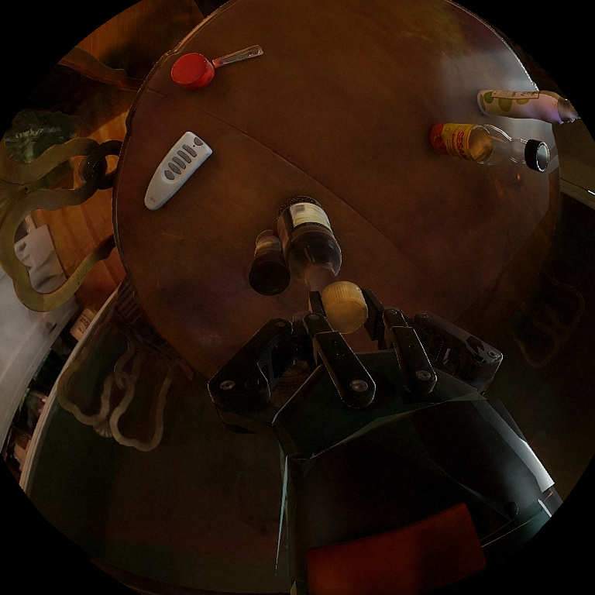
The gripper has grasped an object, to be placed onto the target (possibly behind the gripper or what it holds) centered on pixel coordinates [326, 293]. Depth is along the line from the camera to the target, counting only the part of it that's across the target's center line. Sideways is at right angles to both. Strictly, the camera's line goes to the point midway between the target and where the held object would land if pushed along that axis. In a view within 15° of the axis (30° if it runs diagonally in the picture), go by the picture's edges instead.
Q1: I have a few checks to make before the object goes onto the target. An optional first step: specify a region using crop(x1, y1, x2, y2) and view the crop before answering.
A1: crop(290, 250, 400, 360)
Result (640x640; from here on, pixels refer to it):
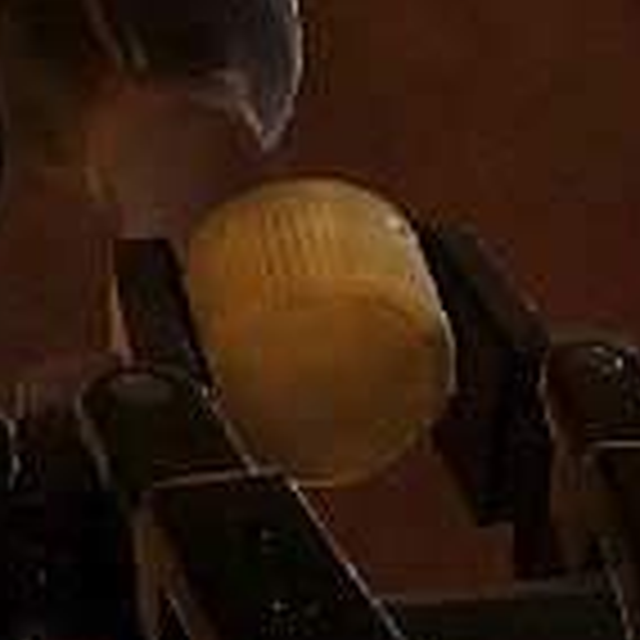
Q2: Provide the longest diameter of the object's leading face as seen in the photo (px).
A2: 263 px
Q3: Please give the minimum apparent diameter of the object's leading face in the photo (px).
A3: 211 px
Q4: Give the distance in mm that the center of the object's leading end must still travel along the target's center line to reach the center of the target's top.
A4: 13.1 mm
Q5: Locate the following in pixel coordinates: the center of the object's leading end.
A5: (295, 293)
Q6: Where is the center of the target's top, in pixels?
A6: (211, 251)
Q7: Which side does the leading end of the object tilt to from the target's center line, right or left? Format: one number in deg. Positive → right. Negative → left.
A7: 4
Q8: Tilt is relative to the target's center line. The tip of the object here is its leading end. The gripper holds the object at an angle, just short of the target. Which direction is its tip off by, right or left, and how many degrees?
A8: Right, 4 degrees
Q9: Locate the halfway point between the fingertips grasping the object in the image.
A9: (284, 299)
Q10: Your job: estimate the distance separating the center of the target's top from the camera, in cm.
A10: 17.8 cm
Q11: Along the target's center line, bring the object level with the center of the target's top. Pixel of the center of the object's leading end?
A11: (271, 233)
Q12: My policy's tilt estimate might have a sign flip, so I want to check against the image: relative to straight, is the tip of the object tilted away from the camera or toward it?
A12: The tip is tilted away from the camera.
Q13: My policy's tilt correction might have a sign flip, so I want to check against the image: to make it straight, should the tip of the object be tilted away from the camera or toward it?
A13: The tip should be tilted toward the camera.
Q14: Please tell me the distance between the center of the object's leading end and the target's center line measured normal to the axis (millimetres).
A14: 8.3 mm
